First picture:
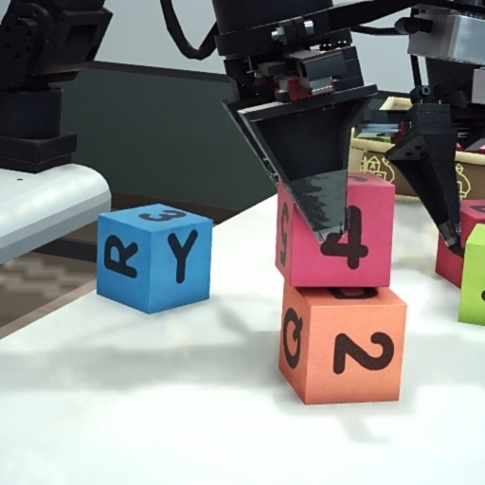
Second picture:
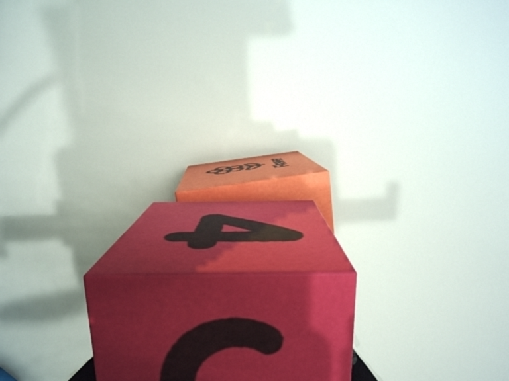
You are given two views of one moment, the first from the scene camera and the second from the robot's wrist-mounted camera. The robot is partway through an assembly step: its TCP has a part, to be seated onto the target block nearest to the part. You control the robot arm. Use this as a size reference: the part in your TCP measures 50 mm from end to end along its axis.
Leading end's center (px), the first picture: (330, 276)
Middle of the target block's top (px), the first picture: (344, 289)
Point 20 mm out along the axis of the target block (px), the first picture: (347, 251)
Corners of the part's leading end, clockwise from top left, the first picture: (274, 266), (367, 266), (390, 287), (289, 286)
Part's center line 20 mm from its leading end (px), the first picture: (332, 237)
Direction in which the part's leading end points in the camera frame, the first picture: [-0.03, 0.98, 0.18]
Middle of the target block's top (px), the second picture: (262, 252)
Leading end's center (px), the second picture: (235, 274)
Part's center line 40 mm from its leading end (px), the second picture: (227, 355)
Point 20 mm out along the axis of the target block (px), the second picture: (270, 279)
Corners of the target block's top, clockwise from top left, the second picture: (173, 191), (330, 169), (341, 306), (198, 329)
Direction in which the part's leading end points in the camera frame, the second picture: [-0.01, -0.24, 0.97]
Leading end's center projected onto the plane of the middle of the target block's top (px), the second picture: (234, 269)
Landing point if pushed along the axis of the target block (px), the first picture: (329, 283)

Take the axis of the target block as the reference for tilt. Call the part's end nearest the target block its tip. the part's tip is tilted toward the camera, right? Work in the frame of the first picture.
yes

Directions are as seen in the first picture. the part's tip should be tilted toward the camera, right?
no

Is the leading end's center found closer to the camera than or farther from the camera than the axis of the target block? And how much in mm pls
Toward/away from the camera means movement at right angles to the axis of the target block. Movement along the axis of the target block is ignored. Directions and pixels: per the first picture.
Farther, 8 mm

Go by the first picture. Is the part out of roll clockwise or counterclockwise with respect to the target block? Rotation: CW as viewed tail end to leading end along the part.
Clockwise

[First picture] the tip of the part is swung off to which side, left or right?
right
